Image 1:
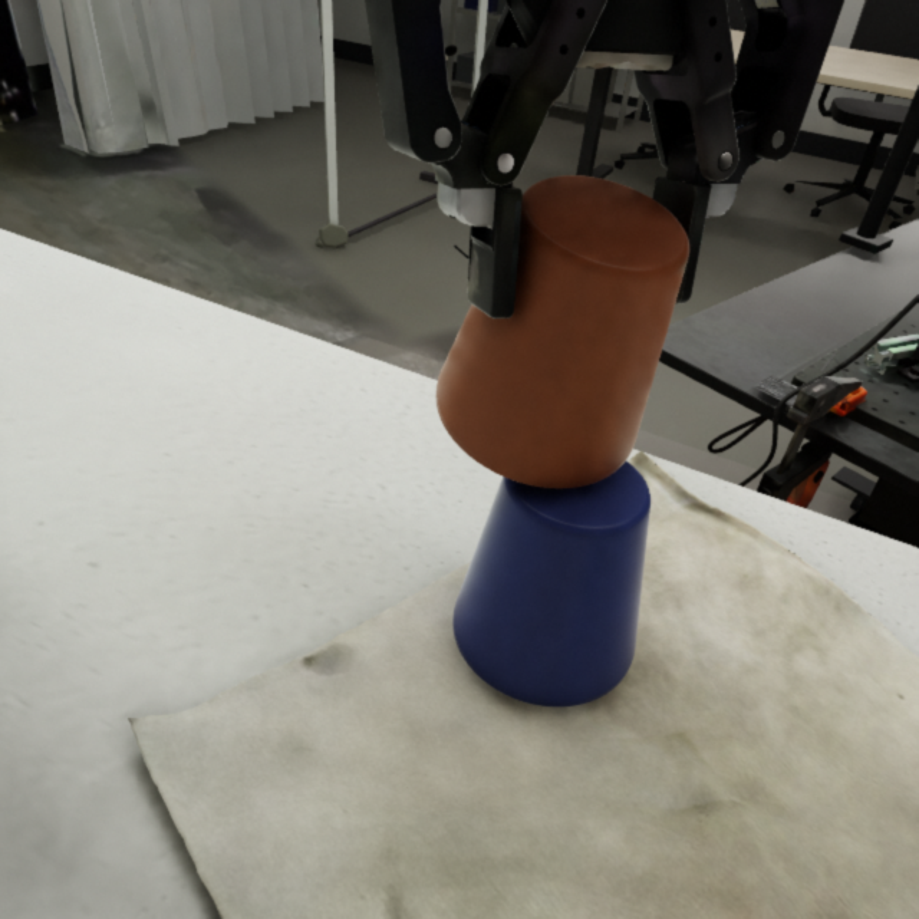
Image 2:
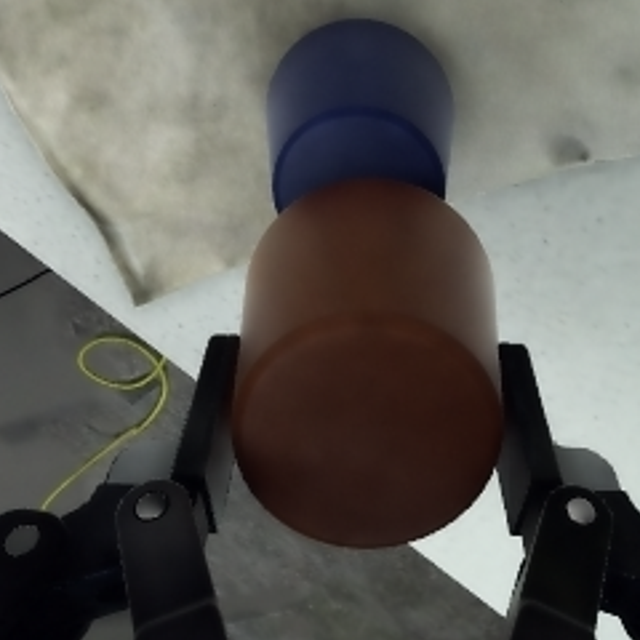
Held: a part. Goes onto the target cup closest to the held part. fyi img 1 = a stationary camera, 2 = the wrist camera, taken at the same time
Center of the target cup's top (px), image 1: x=578, y=480
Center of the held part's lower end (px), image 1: x=535, y=409
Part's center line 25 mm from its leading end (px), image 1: x=554, y=360
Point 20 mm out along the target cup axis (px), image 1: x=589, y=436
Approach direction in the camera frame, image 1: [-0.09, 0.79, 0.60]
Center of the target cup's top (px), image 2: x=359, y=194
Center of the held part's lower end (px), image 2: x=371, y=300
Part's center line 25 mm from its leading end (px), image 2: x=370, y=330
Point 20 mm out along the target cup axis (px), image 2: x=359, y=222
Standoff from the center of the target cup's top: 11.7 mm
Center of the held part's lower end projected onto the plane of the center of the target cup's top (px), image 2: x=370, y=281
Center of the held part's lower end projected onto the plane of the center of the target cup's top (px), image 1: x=531, y=434
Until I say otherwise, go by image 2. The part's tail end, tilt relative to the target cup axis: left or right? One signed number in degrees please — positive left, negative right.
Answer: 1
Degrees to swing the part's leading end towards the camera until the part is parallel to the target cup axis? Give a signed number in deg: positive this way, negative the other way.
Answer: 12
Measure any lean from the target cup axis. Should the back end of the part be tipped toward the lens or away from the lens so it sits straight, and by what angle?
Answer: Away from the lens, 12°
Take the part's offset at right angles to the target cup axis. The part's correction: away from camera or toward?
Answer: Toward the camera.
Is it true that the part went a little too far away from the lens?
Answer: Yes
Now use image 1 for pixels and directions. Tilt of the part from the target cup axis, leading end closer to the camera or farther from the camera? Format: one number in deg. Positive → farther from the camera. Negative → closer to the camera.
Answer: 10
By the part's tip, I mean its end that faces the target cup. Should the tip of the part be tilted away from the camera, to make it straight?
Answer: No
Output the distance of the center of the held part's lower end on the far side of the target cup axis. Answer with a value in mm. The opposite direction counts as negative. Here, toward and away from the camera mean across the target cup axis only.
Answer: 23.2
